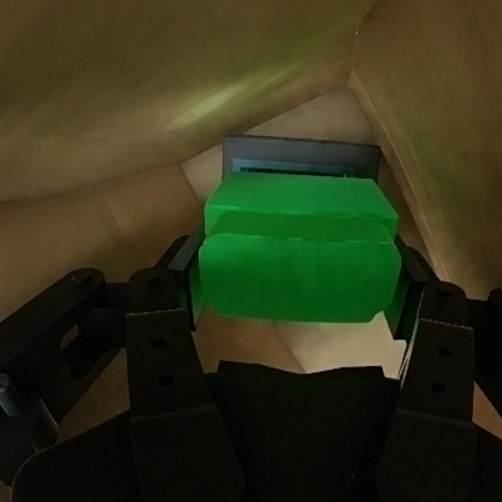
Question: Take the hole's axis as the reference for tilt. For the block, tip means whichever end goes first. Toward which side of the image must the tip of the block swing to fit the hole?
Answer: Right

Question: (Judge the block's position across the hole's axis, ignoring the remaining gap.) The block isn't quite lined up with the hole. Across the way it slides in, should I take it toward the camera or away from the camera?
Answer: away

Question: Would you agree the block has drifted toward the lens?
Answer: Yes

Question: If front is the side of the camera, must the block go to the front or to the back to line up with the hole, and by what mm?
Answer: To the back, 7.7 mm.

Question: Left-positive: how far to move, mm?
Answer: 6.4 mm

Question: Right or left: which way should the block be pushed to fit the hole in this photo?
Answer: It should be pushed to the left.

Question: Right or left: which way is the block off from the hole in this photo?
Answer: It's off to the right.

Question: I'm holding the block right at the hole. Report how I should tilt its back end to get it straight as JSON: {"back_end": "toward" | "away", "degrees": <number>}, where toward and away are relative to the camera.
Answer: {"back_end": "toward", "degrees": 7}

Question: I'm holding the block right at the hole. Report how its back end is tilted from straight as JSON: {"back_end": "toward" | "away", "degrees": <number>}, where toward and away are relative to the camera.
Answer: {"back_end": "away", "degrees": 7}
